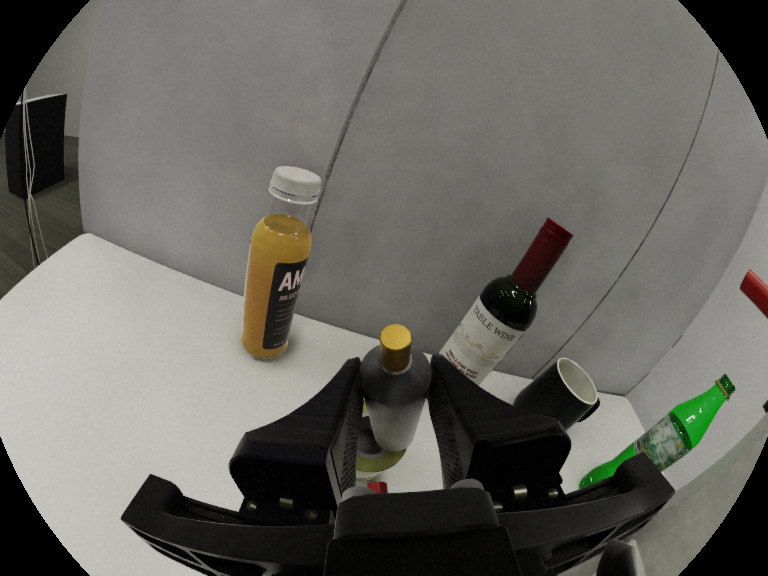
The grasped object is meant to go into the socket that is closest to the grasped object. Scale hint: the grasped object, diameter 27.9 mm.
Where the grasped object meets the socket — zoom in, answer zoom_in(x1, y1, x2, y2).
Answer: zoom_in(300, 300, 510, 510)
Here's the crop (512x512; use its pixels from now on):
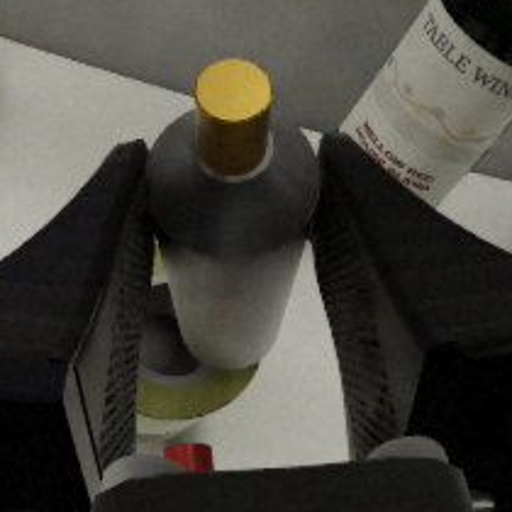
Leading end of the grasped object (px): [230, 323]
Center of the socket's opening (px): [172, 328]
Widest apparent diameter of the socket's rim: 100 px
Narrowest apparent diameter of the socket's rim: 93 px
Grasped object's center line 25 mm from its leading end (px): [230, 300]
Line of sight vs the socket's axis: 15°
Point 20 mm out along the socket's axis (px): [183, 312]
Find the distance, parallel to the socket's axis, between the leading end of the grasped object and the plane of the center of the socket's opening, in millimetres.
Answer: Unclear from this far: probably 0 to 21 mm. A closer look would help.
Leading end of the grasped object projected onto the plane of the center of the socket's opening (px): [226, 327]
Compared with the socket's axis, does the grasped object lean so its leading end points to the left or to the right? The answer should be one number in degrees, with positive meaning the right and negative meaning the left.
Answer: 12
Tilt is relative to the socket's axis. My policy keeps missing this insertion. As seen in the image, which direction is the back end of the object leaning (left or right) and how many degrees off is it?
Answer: Left, 12 degrees
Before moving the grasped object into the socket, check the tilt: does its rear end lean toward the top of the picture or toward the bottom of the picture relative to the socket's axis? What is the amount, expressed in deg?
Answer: 0°
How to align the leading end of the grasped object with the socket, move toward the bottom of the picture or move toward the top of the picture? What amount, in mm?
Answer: 1 mm down
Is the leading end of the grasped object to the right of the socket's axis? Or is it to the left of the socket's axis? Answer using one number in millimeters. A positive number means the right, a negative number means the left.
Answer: 16
